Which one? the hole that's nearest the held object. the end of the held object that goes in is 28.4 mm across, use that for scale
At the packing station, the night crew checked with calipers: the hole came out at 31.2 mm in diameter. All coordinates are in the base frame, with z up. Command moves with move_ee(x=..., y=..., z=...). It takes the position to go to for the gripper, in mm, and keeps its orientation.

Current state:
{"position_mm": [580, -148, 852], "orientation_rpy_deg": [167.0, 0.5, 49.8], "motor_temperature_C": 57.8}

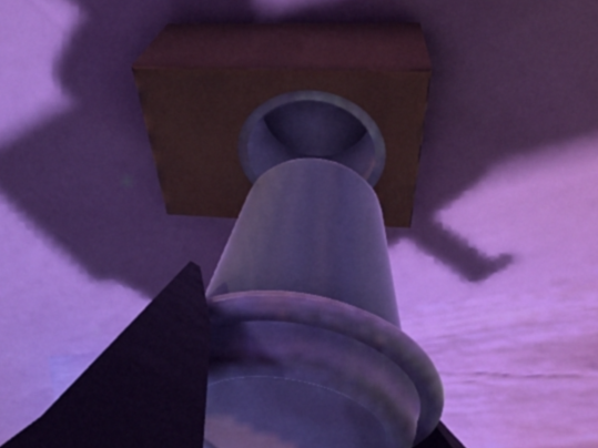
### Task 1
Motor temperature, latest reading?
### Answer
57.8 C
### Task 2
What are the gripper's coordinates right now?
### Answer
[580, -148, 852]
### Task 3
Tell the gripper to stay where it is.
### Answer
move_ee(x=580, y=-148, z=852)
